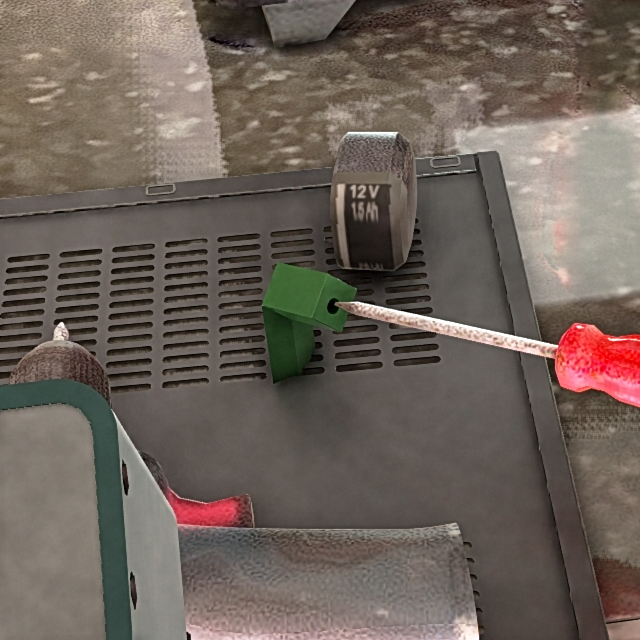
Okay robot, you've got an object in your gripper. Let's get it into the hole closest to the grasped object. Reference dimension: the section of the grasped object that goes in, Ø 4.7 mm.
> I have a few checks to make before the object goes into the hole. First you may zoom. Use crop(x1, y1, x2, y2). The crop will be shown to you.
crop(280, 240, 390, 350)
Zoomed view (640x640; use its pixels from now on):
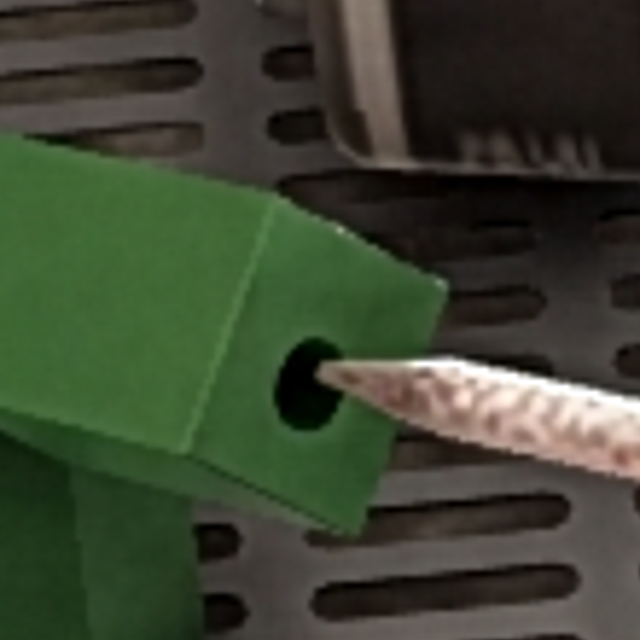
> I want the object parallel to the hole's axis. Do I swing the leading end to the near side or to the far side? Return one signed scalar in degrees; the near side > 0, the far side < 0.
-19.0
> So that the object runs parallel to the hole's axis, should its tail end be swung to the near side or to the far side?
Near side
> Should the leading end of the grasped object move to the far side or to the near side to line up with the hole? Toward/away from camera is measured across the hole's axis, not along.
Far side
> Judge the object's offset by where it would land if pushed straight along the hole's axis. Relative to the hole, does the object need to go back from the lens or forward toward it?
Back from the lens, 1.5 mm.
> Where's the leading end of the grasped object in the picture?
(321, 370)
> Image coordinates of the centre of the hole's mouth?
(310, 386)
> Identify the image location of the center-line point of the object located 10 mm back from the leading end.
(459, 401)
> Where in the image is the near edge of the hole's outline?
(277, 378)
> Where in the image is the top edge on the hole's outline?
(322, 337)
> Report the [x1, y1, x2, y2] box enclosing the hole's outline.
[275, 337, 345, 434]
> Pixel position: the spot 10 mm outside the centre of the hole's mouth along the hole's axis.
(420, 413)
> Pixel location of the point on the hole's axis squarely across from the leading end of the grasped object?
(332, 391)
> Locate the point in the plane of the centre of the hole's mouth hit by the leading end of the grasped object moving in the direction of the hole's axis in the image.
(299, 365)
